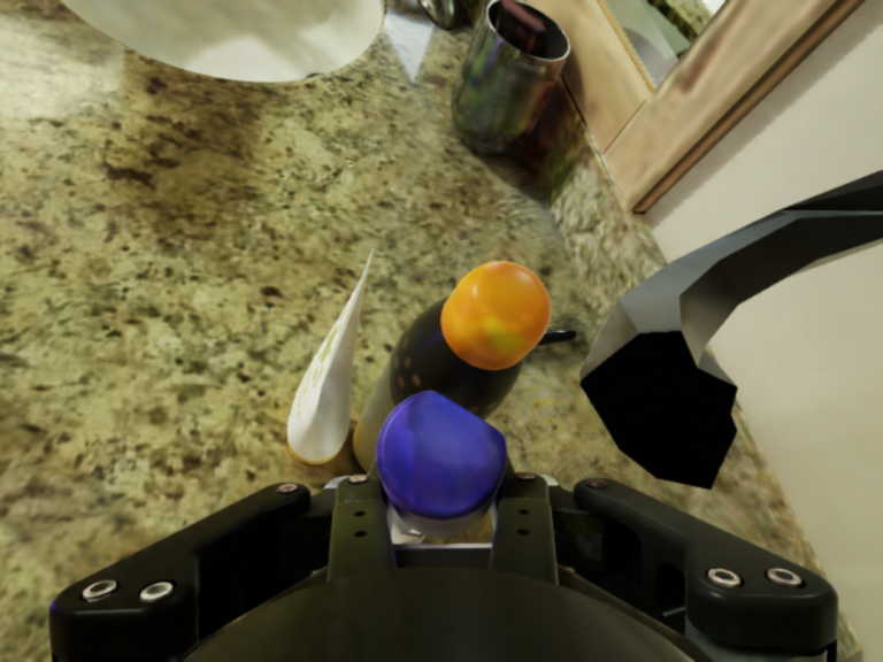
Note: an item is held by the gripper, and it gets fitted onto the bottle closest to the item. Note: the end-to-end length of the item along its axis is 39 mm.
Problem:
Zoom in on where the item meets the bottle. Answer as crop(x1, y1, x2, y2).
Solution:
crop(320, 420, 530, 630)
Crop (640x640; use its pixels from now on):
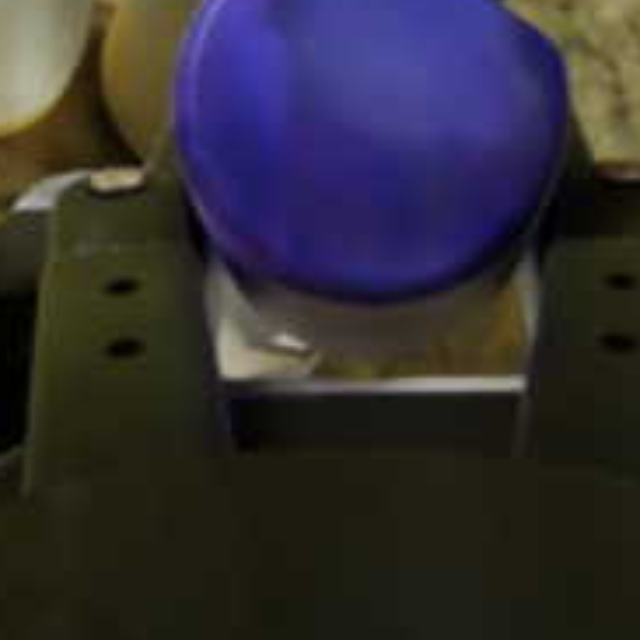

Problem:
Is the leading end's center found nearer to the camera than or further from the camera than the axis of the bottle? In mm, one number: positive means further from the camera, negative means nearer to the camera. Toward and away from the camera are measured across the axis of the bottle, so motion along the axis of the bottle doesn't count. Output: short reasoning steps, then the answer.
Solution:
Leading end at (371, 181), bottle at (287, 258)
Gap along the axis ≈ 34.3 mm
Pushed straight on, it lands at (287, 229)
Its miss has a component of 11.9 px further from the camera
Scale that way ≈ 7.71 px/mm
Offset = 11.9 / 7.71 = 1.5 mm
Answer: 1.5

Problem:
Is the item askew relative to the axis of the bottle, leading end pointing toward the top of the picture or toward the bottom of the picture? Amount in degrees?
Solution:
down, 9°

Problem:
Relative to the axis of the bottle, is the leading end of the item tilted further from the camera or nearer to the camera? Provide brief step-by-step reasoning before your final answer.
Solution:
Leading end at (371, 181)
30 mm back along its center line: (371, 112)
If it were straight, that would be at (477, 121)
The difference has a component of 83.6 px nearer to the camera
At about 10.32 px/mm, that's 83.6 / 10.32 = 8.1 mm
Its rear end leans asin(8.1 / 30) = 16° that way, so its leading end points further from the camera
Answer: further
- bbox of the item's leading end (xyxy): [207, 23, 535, 358]
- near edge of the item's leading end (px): (225, 268)
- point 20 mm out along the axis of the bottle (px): (333, 235)
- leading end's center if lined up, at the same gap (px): (373, 215)
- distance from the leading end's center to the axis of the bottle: 3.5 mm
